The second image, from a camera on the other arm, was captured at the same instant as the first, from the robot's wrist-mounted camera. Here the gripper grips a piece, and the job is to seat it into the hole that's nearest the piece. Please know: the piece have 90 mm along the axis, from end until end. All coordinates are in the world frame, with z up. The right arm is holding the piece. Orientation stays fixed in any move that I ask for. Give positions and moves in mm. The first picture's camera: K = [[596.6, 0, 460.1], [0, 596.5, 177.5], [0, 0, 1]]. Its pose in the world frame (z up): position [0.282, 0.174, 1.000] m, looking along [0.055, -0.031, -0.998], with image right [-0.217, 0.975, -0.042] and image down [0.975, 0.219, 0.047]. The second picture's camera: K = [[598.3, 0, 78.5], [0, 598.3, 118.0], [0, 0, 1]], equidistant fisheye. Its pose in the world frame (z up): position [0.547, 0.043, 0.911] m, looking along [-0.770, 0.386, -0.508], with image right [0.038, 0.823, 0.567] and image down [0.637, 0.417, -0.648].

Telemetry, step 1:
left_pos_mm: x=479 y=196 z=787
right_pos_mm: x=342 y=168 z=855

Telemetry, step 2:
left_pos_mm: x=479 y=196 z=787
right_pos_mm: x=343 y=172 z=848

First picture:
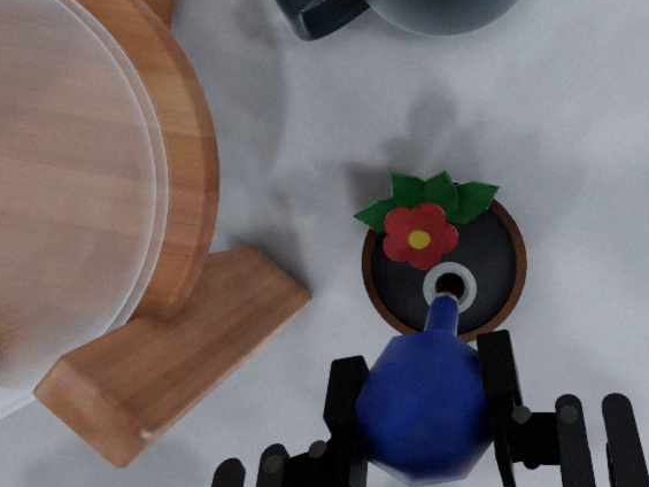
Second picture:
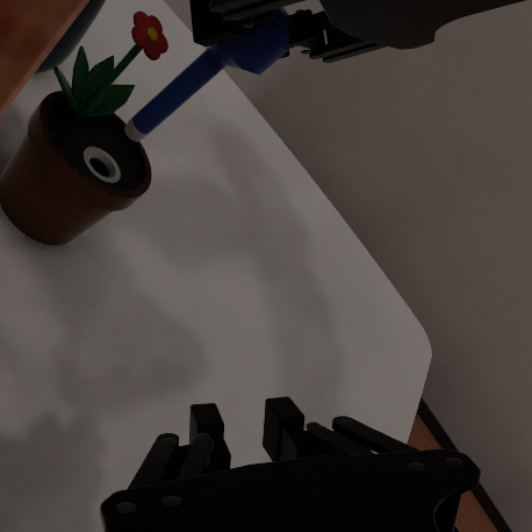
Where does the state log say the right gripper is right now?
x=343 y=172 z=848

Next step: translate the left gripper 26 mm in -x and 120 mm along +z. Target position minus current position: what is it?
x=-26 y=0 z=120
